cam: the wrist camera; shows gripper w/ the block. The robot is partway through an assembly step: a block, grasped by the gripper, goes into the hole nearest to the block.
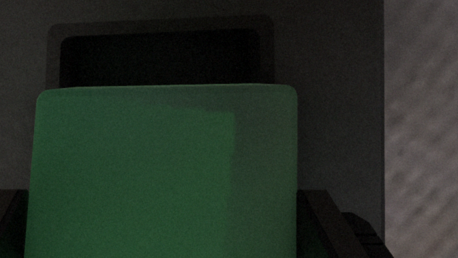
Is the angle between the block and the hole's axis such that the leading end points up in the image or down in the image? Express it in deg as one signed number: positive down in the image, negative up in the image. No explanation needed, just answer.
+5

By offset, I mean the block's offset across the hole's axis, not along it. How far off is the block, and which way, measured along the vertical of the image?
13.7 mm toward the bottom

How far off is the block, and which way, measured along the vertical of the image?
13.7 mm toward the bottom

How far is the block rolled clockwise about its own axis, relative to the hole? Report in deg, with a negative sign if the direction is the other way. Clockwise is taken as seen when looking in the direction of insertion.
+2

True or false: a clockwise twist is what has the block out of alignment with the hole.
True
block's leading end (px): (158, 180)
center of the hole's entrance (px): (156, 128)
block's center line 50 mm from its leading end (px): (160, 217)
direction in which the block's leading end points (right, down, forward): [-0.02, 0.02, 1.00]

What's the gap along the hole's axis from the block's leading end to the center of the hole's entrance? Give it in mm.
Hard to tell from nearly end-on: roughly 0 to 19 mm. A look from the side would help.
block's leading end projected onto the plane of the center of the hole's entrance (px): (158, 177)
